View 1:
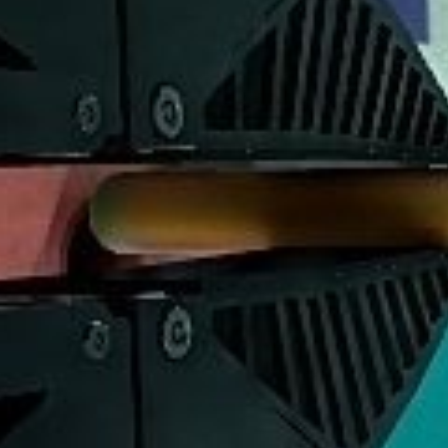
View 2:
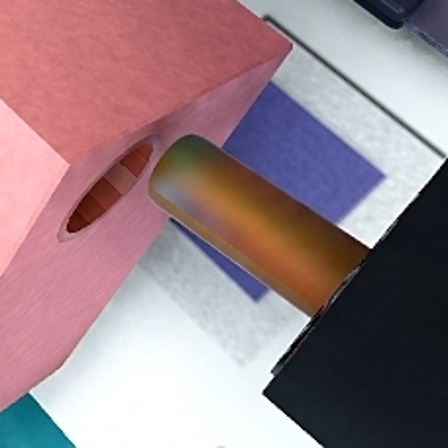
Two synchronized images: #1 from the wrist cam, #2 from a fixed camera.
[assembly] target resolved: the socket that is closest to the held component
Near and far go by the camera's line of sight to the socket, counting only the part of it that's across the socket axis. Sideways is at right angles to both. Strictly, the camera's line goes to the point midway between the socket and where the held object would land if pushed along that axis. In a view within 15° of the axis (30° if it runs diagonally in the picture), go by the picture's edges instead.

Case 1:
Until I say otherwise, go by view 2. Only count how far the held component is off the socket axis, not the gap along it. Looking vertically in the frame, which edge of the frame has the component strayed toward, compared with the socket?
The top edge

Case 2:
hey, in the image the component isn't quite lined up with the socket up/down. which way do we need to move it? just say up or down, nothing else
down

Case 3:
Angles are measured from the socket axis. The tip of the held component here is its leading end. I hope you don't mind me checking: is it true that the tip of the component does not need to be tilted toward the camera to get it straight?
No

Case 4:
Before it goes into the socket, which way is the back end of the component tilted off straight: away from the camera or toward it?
The back end is tilted 5° toward the camera.
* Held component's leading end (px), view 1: (112,213)
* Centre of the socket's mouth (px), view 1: (102,263)
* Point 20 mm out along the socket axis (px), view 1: (241,270)
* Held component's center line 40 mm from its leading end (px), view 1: (376,208)
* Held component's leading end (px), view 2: (167,162)
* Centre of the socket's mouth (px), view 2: (110,189)
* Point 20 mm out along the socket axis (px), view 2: (226,299)
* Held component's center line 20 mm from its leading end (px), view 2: (300,256)
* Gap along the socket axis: 3 mm
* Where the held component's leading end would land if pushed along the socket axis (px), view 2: (150,147)
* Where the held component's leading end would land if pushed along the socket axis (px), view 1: (90,211)
